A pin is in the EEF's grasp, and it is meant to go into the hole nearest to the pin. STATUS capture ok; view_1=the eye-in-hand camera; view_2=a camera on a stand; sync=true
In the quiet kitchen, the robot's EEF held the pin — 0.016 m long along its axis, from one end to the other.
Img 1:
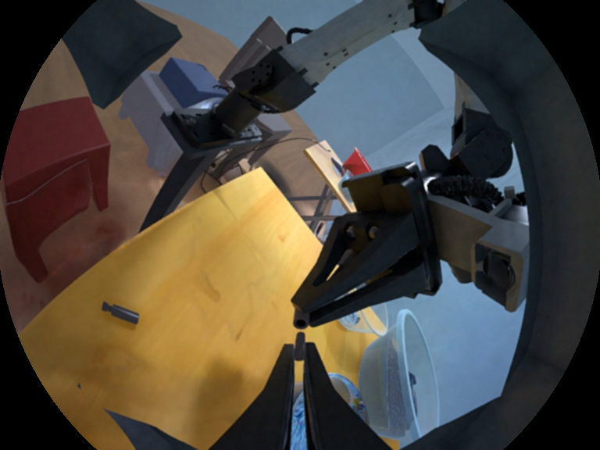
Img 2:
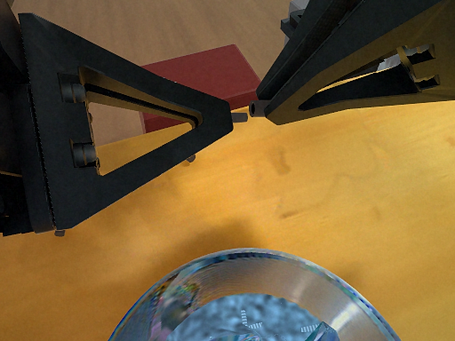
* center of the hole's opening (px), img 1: (300, 323)
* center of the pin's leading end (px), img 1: (300, 334)
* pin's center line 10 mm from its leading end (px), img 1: (299, 348)
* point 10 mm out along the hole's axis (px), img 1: (299, 336)
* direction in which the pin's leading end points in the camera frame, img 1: [0.07, -0.26, 0.96]
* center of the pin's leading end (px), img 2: (246, 117)
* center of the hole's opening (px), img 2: (252, 108)
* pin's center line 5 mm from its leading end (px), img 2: (236, 117)
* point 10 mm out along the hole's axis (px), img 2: (233, 108)
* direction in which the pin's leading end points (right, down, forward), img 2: [0.95, -0.09, 0.31]
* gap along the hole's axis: 3.8 mm
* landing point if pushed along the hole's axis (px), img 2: (253, 117)
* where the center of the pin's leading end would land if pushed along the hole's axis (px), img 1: (301, 329)

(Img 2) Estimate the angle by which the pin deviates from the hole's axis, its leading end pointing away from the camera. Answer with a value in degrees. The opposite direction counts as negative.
0

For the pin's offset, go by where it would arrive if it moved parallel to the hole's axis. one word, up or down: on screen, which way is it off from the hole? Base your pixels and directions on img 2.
down

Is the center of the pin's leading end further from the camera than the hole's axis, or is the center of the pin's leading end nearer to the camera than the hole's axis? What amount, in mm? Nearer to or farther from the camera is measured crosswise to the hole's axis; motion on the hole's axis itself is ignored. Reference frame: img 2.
1.4 mm nearer

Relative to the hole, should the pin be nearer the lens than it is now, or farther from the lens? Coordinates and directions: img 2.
Farther

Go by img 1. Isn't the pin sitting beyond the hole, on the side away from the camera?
Yes

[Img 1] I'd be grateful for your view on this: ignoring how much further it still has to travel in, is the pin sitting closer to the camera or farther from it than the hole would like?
farther
